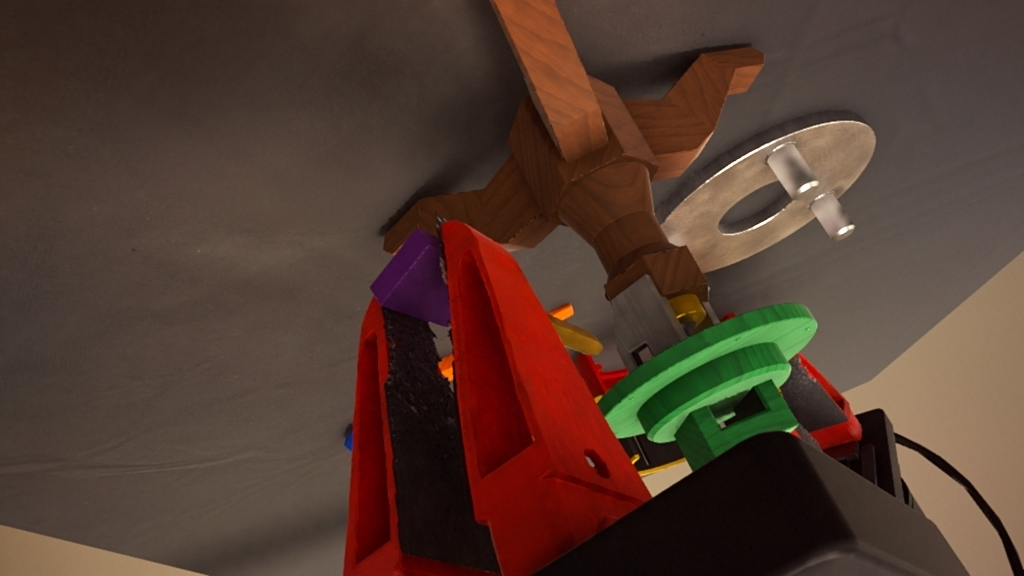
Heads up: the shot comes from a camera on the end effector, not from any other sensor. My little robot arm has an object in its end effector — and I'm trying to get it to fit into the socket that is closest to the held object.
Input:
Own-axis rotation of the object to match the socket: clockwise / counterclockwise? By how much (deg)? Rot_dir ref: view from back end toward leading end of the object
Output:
17° clockwise
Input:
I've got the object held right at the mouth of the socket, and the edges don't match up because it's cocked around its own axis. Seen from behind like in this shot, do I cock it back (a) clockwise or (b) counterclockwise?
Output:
a
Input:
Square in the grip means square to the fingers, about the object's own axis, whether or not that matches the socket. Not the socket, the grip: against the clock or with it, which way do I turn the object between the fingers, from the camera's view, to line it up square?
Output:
with
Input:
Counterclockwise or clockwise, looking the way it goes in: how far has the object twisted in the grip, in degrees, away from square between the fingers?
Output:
counterclockwise, 12 degrees
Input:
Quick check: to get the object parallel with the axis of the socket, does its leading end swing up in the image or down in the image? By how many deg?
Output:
11° up
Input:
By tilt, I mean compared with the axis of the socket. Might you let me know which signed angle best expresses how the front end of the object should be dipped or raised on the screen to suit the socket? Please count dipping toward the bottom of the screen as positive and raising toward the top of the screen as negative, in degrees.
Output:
-11°
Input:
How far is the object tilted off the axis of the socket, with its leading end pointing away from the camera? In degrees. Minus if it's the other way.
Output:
3
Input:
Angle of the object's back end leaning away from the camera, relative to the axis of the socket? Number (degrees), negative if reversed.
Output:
-3
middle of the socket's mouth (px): (641, 356)
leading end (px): (596, 346)
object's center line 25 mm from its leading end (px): (542, 324)
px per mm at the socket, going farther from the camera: 3.0
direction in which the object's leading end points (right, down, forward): [0.60, 0.27, 0.75]
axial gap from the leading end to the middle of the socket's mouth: 23.6 mm
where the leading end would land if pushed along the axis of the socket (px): (643, 347)
